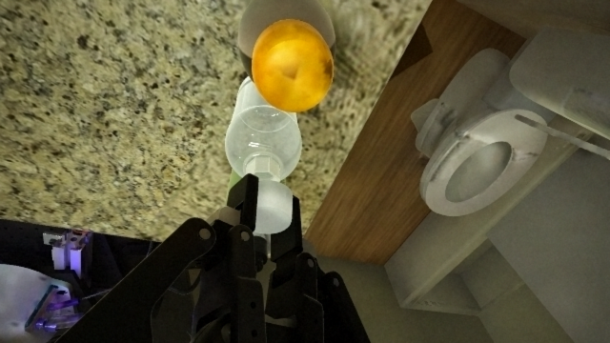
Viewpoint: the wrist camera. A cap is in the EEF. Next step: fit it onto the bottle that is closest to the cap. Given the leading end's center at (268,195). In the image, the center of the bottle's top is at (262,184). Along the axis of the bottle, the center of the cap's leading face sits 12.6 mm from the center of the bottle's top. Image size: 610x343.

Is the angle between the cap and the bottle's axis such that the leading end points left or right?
Right
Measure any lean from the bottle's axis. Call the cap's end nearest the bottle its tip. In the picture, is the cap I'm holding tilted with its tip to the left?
No
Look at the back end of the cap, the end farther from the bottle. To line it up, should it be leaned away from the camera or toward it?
Toward it
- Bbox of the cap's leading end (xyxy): [244, 179, 292, 209]
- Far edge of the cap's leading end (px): (268,209)
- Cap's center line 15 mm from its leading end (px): (266,216)
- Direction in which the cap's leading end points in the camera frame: [-0.02, -0.74, 0.68]
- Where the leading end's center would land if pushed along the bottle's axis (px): (269,182)
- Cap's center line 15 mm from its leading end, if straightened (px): (268,213)
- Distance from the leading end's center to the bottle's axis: 4.4 mm
